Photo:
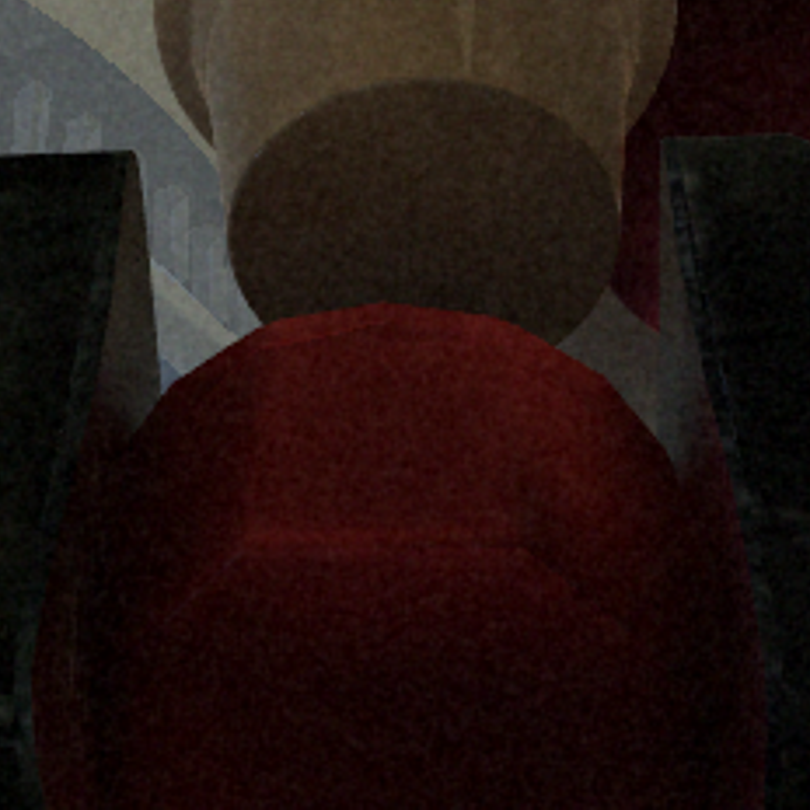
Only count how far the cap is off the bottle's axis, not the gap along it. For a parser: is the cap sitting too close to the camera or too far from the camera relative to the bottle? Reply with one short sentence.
It is too far from the camera.
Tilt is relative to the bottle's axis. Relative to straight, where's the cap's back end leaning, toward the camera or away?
It's leaning toward the camera.
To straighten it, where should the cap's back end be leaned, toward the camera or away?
It should be leaned away from the camera.
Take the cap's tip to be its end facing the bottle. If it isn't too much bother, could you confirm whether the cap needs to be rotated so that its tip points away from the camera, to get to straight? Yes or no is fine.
No
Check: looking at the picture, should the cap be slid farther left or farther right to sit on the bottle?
Farther right
